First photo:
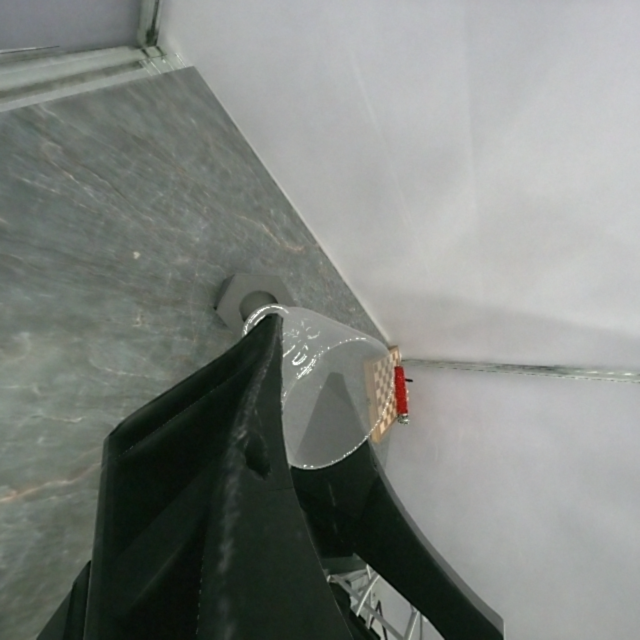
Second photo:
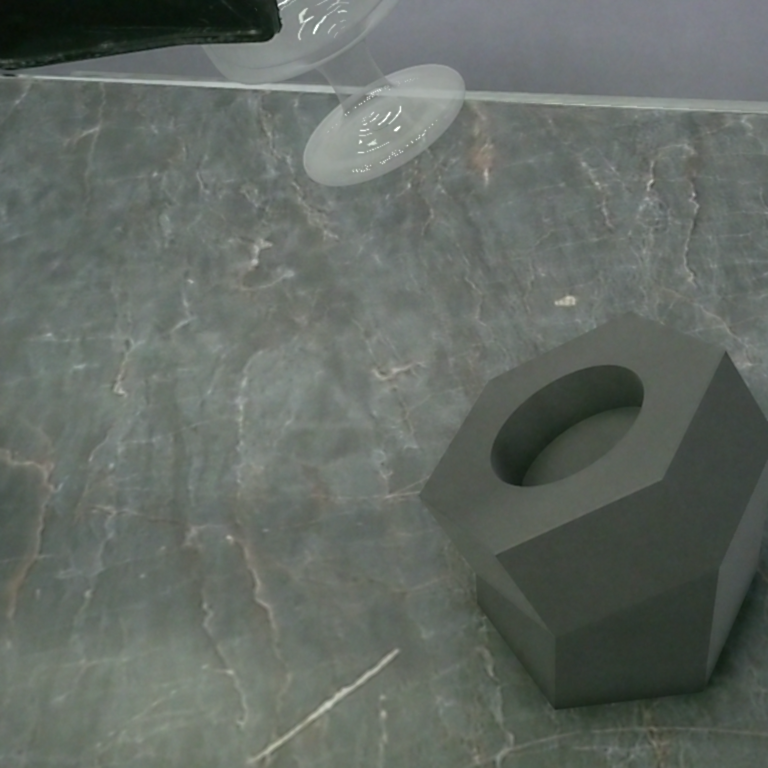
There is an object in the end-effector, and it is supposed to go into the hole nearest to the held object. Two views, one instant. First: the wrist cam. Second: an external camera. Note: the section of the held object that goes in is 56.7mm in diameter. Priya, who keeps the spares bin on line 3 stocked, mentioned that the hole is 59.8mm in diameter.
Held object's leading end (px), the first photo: (273, 332)
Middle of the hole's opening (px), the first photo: (260, 309)
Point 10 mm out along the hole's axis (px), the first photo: (260, 311)
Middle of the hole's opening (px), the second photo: (565, 424)
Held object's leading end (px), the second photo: (386, 130)
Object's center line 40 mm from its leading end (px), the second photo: (324, 25)
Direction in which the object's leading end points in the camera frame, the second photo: [0.47, 0.70, 0.54]
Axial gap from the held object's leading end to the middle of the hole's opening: 123.0 mm
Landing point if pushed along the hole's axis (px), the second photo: (572, 411)
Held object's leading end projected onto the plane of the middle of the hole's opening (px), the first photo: (257, 306)
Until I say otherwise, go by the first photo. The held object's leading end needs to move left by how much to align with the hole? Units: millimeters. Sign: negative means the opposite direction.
-2.9
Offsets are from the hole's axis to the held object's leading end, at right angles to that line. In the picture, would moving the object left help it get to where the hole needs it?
No
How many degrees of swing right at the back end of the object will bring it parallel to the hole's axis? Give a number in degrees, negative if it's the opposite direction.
-6
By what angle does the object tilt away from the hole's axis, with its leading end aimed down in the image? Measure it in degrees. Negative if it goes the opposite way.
1
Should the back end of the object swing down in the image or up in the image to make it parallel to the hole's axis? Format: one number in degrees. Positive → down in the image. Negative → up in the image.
1
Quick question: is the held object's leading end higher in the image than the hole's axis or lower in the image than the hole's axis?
Higher
